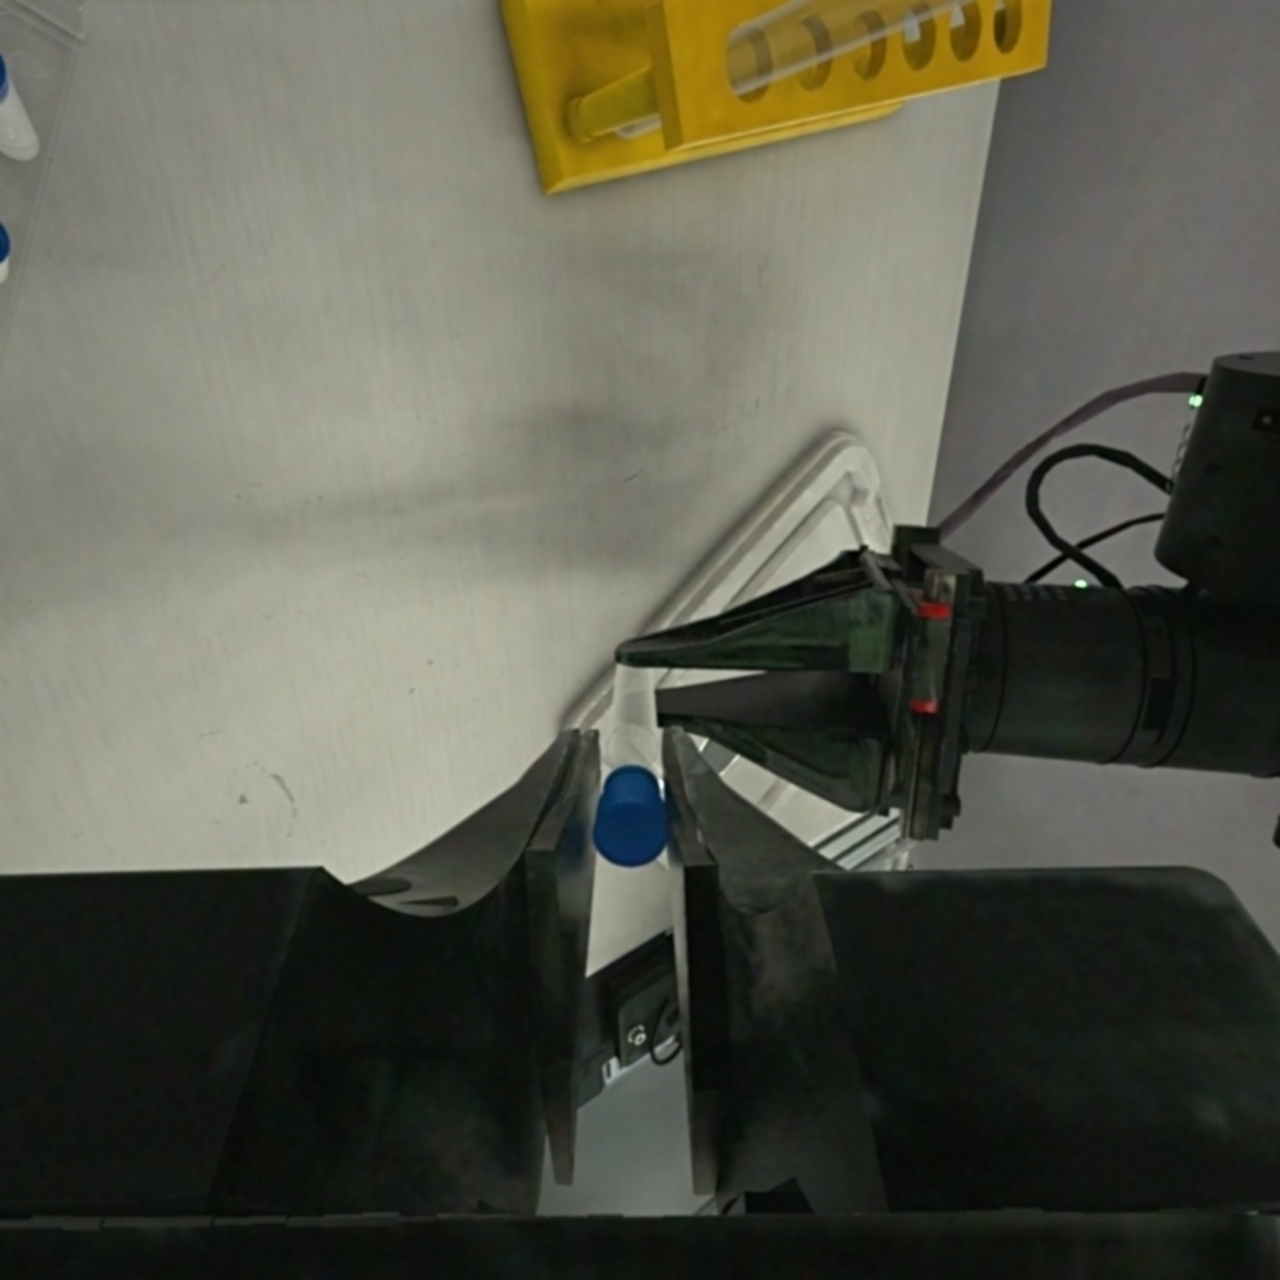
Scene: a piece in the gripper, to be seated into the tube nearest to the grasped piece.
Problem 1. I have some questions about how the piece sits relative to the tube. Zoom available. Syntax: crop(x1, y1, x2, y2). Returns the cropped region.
crop(520, 650, 740, 870)
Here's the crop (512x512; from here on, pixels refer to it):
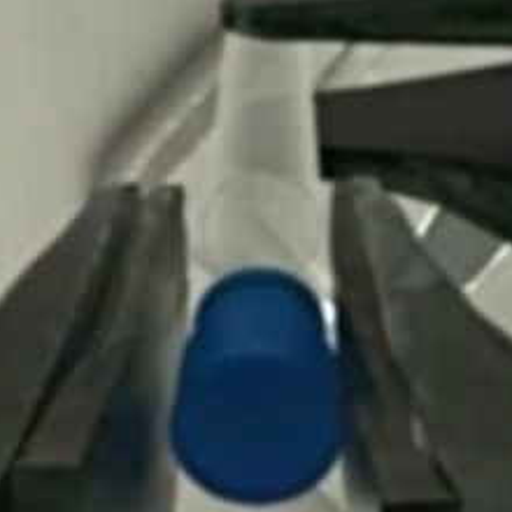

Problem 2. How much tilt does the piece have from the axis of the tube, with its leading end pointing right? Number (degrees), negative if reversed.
0

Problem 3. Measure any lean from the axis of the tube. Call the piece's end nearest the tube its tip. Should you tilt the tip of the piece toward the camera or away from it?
away

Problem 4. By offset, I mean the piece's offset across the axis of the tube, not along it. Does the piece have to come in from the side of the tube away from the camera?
No

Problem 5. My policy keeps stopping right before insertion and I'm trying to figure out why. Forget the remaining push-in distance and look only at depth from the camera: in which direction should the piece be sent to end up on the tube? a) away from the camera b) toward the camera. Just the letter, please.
a
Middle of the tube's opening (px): (262, 228)
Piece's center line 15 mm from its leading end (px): (256, 418)
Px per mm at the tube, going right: 9.9
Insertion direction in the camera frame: [0.00, -0.25, 0.97]
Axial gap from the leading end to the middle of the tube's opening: 29 mm
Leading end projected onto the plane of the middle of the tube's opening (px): (263, 186)
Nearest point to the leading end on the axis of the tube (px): (259, 368)
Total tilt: 3°
